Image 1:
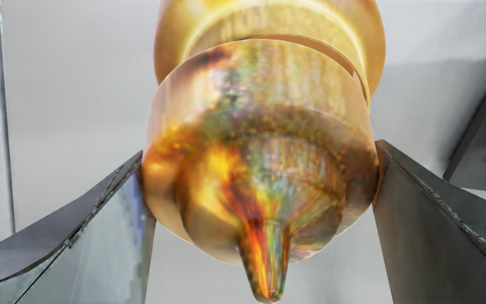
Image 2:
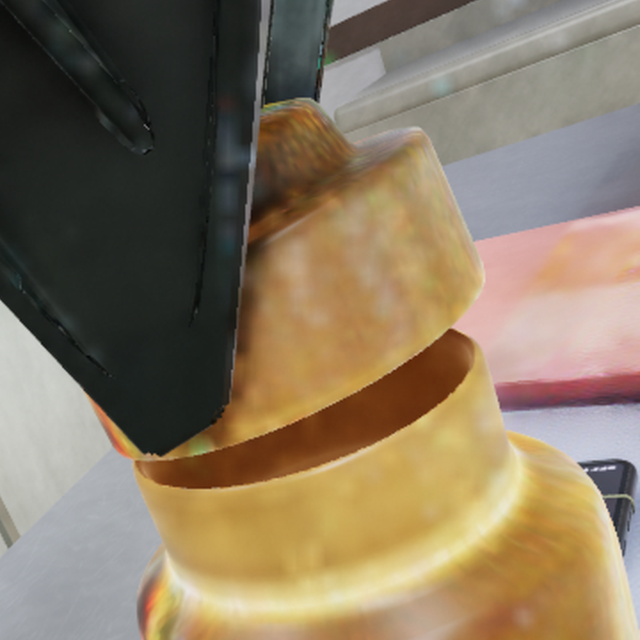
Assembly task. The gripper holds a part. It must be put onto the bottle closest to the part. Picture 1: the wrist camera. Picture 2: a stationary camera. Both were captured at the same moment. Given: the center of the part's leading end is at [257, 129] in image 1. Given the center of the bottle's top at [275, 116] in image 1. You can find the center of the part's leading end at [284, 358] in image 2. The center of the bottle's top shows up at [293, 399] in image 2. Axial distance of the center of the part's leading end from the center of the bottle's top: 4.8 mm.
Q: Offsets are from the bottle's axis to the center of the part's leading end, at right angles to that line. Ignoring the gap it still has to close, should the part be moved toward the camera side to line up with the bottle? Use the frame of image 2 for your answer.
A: Yes
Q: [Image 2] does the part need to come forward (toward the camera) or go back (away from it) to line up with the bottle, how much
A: forward, 4.9 mm
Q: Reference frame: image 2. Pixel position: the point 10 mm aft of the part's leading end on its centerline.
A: [256, 298]
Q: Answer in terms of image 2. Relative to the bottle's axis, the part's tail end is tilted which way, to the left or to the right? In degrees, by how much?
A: 6° left
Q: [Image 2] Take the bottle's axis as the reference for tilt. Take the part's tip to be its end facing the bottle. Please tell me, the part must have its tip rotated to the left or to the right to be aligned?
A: To the left.
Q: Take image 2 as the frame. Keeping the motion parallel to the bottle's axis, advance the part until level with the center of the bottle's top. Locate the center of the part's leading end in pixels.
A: [294, 386]
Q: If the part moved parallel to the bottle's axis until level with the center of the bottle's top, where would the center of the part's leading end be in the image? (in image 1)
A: [256, 118]
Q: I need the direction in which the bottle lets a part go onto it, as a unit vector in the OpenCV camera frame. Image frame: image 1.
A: [-0.02, -0.64, 0.77]
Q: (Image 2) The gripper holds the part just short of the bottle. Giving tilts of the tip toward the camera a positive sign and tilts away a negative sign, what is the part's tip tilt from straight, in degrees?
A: +2°
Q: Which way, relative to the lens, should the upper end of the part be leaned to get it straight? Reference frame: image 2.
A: Toward the lens
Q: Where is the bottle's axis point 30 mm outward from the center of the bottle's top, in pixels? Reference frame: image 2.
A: [222, 201]
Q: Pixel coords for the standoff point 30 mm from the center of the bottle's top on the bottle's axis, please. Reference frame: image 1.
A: [283, 194]
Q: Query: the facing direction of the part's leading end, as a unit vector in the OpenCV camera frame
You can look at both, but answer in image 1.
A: [-0.01, -0.71, 0.70]
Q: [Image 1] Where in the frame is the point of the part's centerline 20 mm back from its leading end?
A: [259, 187]
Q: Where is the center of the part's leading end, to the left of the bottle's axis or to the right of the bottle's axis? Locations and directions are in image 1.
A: Left
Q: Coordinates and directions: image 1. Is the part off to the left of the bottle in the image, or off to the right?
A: It's off to the left.
